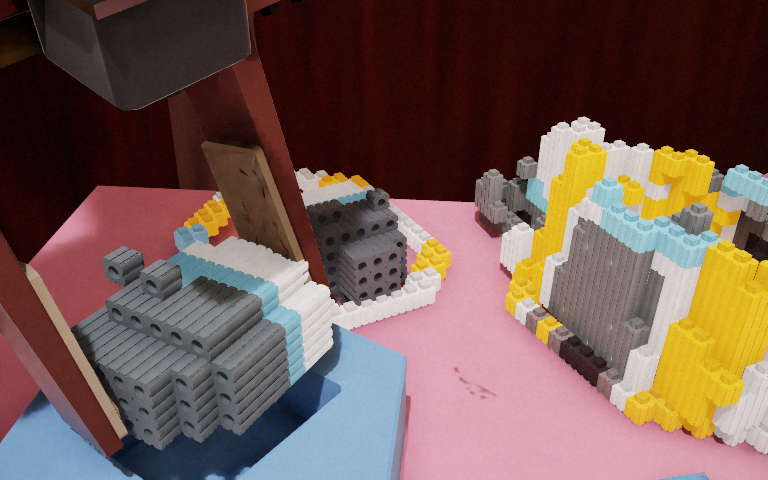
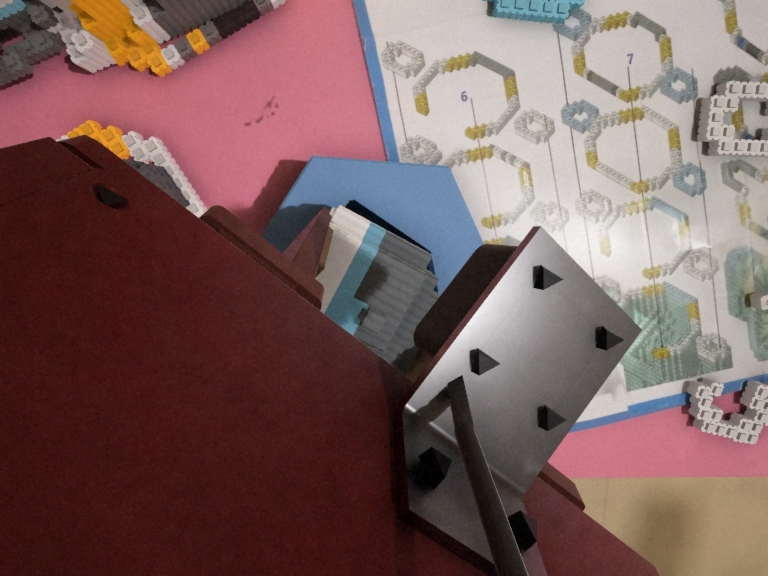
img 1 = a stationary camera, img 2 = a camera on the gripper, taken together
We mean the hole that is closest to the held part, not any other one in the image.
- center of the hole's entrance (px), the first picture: (212, 407)
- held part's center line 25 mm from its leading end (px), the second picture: (371, 298)
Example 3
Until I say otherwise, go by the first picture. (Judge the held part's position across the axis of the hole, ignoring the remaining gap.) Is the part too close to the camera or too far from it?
Too far
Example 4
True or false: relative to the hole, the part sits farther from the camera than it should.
True
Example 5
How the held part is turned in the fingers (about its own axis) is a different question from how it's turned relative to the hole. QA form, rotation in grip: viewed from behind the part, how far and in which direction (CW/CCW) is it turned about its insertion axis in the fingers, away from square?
13° CCW
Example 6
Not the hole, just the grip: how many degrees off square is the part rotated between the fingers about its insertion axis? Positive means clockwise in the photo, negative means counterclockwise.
-13°
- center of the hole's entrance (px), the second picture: (373, 278)
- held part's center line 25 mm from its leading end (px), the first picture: (193, 281)
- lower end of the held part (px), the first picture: (208, 372)
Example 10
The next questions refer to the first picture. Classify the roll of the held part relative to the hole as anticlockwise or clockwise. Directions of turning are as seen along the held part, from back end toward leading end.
anticlockwise
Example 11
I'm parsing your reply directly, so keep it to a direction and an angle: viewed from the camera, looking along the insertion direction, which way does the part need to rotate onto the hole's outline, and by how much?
clockwise 6°
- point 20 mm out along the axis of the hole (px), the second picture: (374, 287)
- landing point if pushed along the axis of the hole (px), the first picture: (212, 402)
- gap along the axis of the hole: 8.8 mm
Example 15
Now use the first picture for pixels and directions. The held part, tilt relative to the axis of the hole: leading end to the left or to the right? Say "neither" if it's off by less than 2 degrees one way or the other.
neither
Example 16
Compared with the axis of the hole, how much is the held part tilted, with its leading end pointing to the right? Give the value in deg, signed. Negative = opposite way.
+1
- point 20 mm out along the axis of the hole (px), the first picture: (203, 338)
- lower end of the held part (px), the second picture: (368, 283)
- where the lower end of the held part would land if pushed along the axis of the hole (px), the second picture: (368, 280)
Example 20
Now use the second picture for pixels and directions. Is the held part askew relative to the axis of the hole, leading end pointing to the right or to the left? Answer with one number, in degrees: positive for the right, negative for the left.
-1
